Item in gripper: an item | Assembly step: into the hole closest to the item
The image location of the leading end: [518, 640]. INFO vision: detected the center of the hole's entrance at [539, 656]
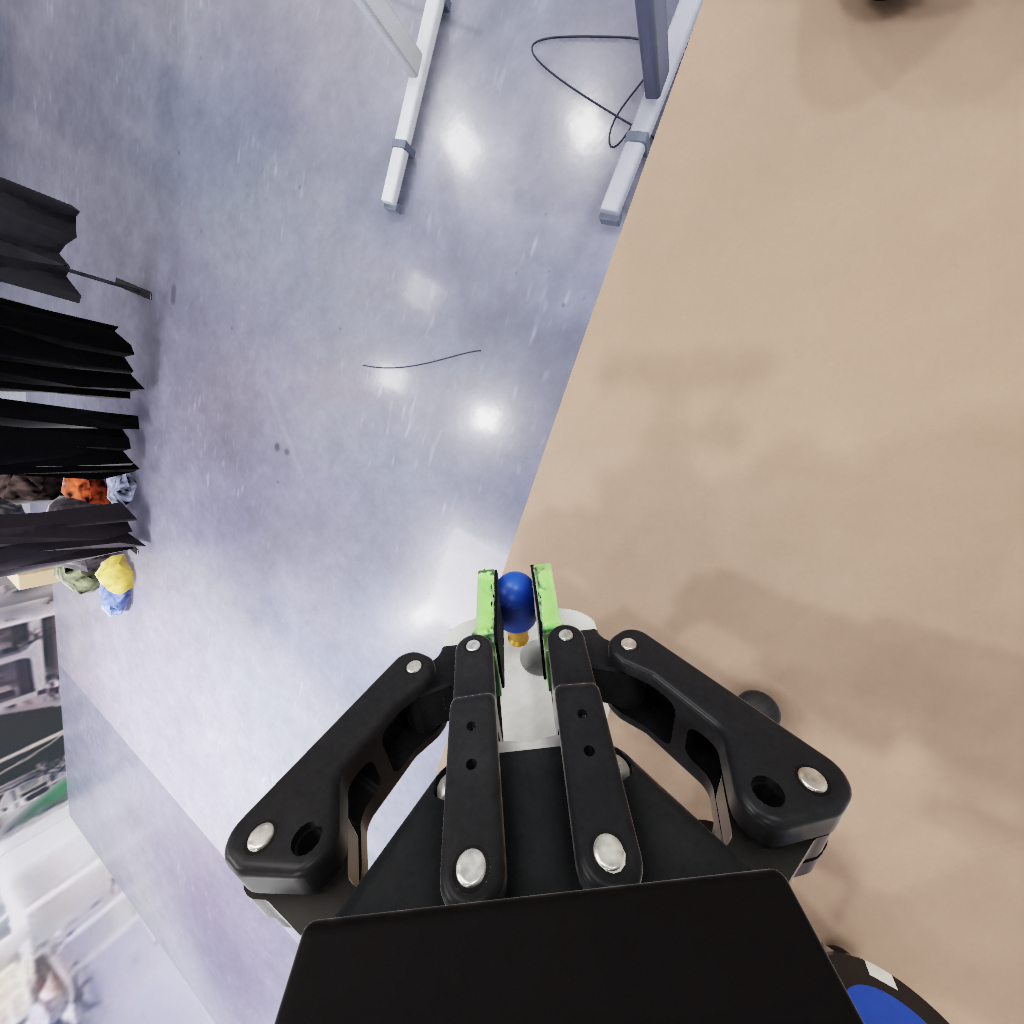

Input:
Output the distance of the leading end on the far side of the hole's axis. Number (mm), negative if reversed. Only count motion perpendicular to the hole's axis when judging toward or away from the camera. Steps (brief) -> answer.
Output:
Leading end at [518, 640], hole at [539, 656]
Gap along the axis ≈ 12.9 mm
Pushed straight in, it lands at [519, 654]
Its miss has a component of 2.3 px away from the camera
Scale that way ≈ 1.83 px/mm
Offset = 2.3 / 1.83 = 1.3 mm
So: 1.3
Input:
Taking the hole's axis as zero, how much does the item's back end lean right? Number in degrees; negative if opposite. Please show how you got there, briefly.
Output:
Leading end at [518, 640]
30 mm back along its center line: [515, 599]
If it were straight, that would be at [516, 599]
The difference has a component of 0.6 px left
At about 2.3 px/mm, that's 0.6 / 2.3 = 0.3 mm
Its back end leans asin(0.3 / 30) = 1° that way, so its leading end points right
So: -1
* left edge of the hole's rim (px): [519, 657]
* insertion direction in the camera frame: [0.04, 0.79, 0.62]
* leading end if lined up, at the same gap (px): [539, 642]
